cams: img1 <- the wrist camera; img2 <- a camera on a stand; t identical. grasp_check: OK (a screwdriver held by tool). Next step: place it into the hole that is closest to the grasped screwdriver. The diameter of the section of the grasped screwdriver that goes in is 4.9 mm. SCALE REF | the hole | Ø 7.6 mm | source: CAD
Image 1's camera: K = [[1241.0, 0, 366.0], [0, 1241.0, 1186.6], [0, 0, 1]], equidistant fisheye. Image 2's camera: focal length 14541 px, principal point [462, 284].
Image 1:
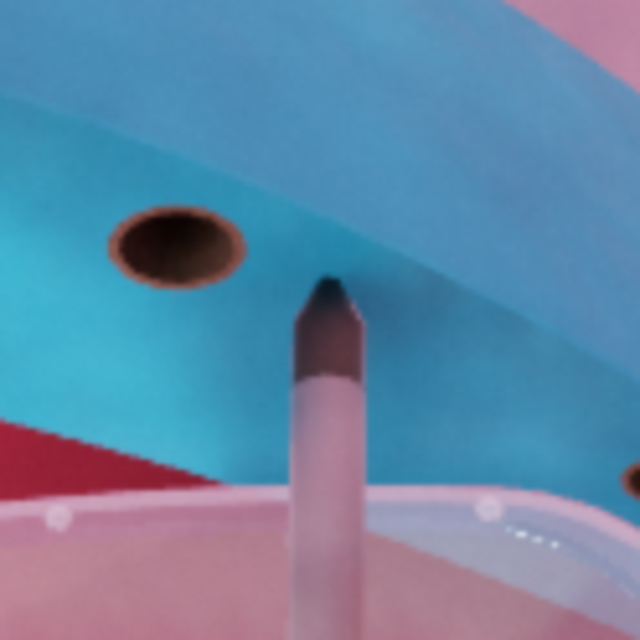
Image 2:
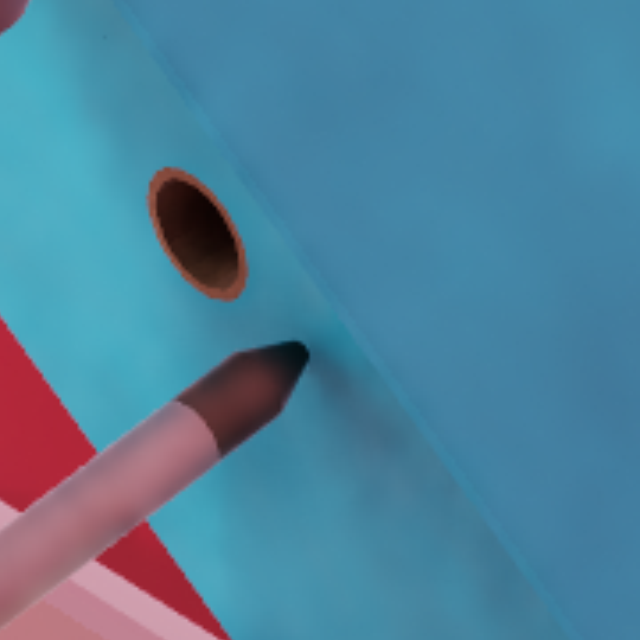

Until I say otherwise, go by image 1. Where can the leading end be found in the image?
[329, 279]
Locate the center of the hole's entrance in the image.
[176, 249]
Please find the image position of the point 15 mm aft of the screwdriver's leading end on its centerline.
[326, 468]
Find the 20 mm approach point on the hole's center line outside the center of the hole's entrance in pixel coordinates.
[156, 493]
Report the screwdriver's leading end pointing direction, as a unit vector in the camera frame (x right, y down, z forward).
[0.00, -0.99, -0.15]
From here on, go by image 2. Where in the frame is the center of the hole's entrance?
[197, 234]
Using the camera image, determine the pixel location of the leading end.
[303, 348]
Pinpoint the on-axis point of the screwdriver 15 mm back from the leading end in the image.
[122, 486]
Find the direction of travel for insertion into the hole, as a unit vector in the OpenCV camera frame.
[0.73, -0.45, 0.51]
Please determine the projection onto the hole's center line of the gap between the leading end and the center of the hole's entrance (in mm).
0.6 mm
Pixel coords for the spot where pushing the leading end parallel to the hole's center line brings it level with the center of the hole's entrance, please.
[310, 343]
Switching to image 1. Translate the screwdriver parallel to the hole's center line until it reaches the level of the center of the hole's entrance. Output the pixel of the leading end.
[329, 273]
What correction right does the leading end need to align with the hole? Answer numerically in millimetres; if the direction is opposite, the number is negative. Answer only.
-10.1
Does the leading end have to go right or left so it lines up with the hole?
left
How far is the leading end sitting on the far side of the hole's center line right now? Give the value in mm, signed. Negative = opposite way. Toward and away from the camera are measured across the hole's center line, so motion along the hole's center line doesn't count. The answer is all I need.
2.2
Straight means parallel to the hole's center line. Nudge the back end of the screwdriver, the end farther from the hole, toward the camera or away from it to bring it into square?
Toward the camera
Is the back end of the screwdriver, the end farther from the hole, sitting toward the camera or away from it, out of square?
Away from it
